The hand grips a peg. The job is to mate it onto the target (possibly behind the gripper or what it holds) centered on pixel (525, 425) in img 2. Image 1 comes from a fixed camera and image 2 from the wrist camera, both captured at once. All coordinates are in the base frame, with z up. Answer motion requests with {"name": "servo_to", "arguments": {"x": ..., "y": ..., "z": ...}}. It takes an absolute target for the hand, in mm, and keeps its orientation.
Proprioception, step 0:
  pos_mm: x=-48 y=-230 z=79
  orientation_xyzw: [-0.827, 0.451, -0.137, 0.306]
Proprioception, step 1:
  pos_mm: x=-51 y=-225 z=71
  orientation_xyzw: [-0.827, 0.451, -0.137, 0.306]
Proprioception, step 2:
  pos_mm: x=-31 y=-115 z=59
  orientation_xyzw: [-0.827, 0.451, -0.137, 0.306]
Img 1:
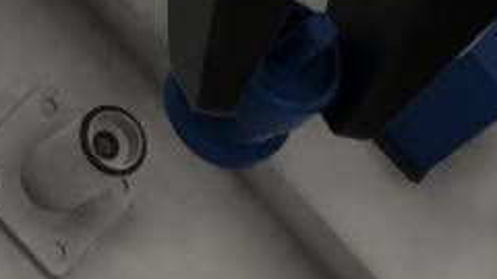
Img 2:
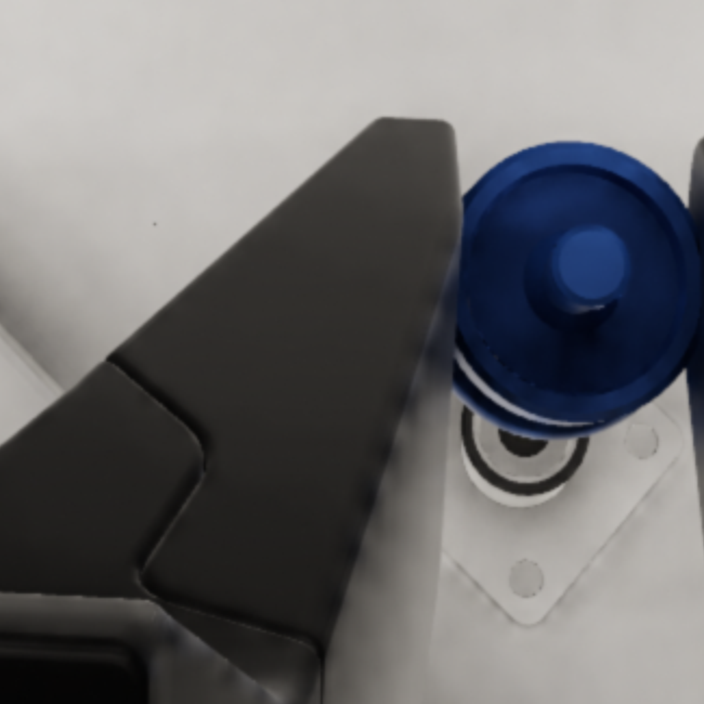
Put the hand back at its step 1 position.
{"name": "servo_to", "arguments": {"x": -51, "y": -225, "z": 71}}
